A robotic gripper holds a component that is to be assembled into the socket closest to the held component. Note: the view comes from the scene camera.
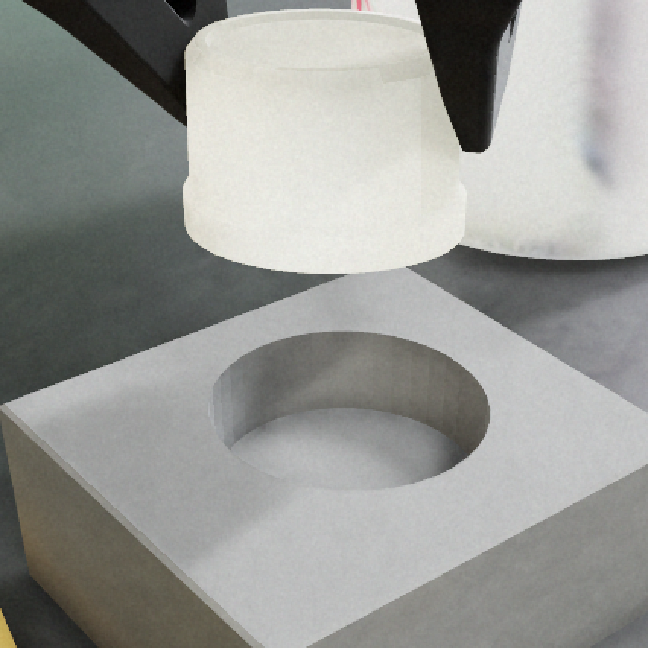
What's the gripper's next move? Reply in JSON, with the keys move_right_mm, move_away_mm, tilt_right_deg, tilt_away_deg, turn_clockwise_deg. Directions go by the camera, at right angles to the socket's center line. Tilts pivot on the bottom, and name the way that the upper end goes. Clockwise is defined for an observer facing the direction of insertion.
{"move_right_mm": 3.6, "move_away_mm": -2.0, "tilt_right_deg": 1, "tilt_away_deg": -6, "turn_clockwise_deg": 0}
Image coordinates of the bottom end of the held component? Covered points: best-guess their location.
[325, 226]
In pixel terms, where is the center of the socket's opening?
[349, 404]
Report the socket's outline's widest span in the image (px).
282 px
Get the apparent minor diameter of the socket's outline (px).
159 px
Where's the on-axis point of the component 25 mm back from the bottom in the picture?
[321, 43]
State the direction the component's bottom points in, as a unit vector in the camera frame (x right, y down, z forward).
[0.00, 0.83, 0.56]
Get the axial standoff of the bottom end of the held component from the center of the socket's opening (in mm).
29.1 mm
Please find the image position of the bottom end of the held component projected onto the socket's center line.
[351, 232]
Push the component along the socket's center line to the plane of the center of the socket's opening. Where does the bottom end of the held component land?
[326, 397]
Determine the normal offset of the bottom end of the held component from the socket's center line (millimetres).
4.1 mm
